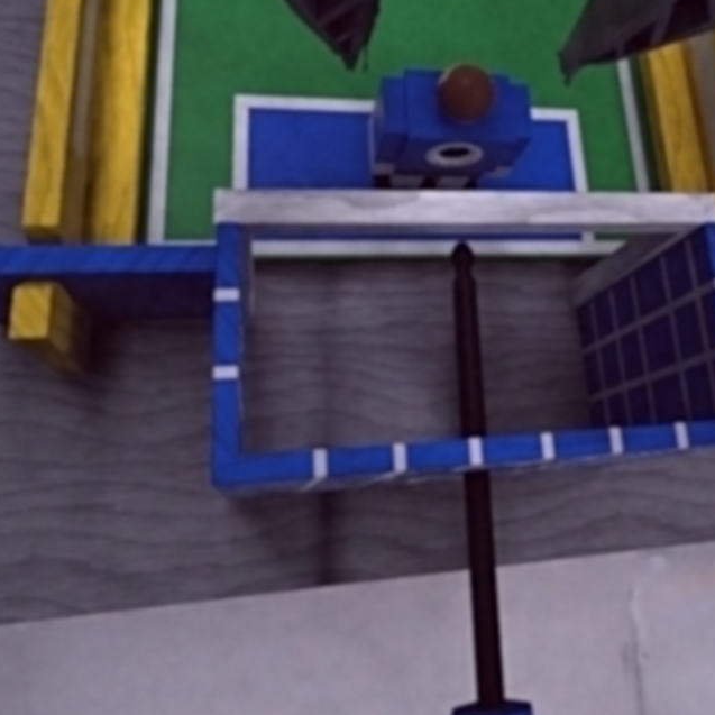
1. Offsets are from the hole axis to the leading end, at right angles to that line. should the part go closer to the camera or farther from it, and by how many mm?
closer to the camera, 1.5 mm

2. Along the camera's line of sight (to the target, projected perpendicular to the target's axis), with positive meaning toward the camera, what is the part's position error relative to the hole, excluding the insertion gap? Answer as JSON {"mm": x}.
{"mm": -1.5}
